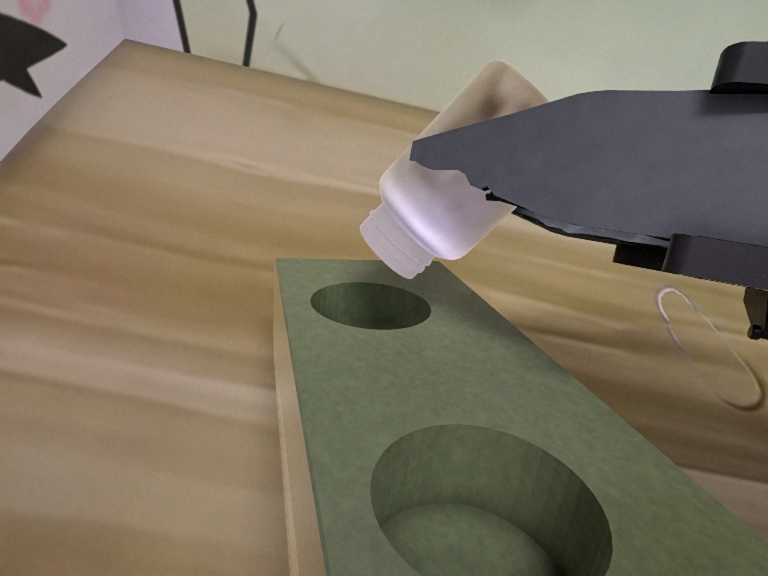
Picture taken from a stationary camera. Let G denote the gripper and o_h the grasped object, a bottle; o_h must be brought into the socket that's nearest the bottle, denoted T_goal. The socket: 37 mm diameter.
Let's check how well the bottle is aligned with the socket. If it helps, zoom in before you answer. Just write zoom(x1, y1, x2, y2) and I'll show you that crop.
zoom(150, 0, 580, 430)
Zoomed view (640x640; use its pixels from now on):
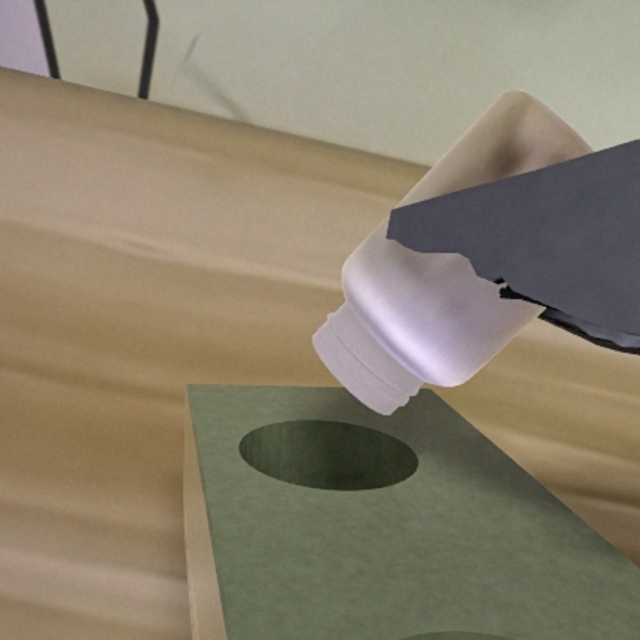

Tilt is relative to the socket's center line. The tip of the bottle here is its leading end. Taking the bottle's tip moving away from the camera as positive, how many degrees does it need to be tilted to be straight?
-3°

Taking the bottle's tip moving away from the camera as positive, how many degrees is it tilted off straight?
3°
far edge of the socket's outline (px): [333, 421]
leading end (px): [352, 374]
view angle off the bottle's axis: 76 degrees
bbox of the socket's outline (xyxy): [239, 420, 417, 490]
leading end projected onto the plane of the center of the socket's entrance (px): [344, 452]
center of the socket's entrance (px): [329, 451]

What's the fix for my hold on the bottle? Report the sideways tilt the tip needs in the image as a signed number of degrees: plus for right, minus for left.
38°

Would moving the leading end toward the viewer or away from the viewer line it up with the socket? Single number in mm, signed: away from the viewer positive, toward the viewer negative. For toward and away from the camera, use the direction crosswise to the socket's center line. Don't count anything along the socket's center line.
0
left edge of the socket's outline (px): [239, 442]
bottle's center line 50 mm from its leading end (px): [547, 181]
